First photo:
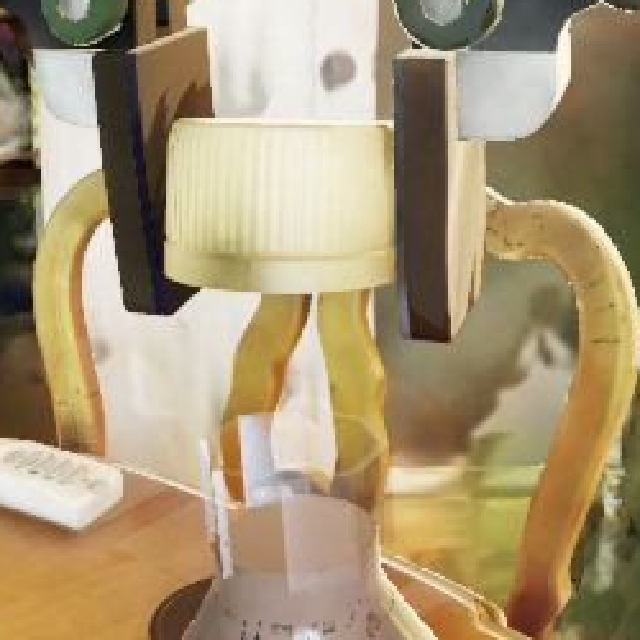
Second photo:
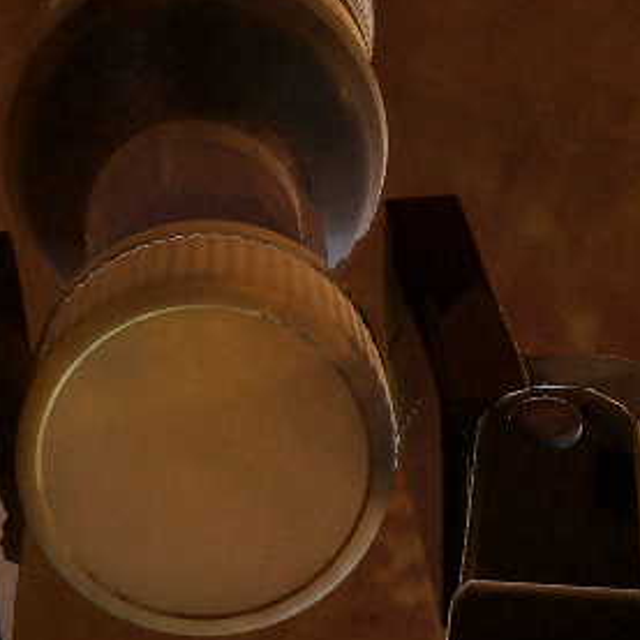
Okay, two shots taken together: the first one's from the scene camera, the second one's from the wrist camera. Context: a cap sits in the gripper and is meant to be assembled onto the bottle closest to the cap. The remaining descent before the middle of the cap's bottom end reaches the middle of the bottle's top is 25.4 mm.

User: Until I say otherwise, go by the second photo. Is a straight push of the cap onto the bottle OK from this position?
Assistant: Not yet. Tilt the cap's rear end 4° further from the camera, pivoting on its leading end. Then guide it straight on.
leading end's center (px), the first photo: [285, 269]
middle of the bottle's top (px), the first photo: [293, 442]
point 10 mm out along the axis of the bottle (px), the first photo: [290, 376]
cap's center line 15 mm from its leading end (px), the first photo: [287, 158]
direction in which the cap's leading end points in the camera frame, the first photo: [-0.04, 0.99, 0.15]
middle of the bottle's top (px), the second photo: [204, 296]
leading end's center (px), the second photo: [206, 391]
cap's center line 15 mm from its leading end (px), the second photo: [207, 451]
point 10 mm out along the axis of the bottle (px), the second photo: [205, 330]
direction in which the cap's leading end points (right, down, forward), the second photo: [0.00, -0.30, 0.95]
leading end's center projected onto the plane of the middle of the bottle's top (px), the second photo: [204, 296]
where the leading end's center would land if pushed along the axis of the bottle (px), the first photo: [292, 442]
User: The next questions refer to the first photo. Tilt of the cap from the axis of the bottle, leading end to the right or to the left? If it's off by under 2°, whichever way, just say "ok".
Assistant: ok
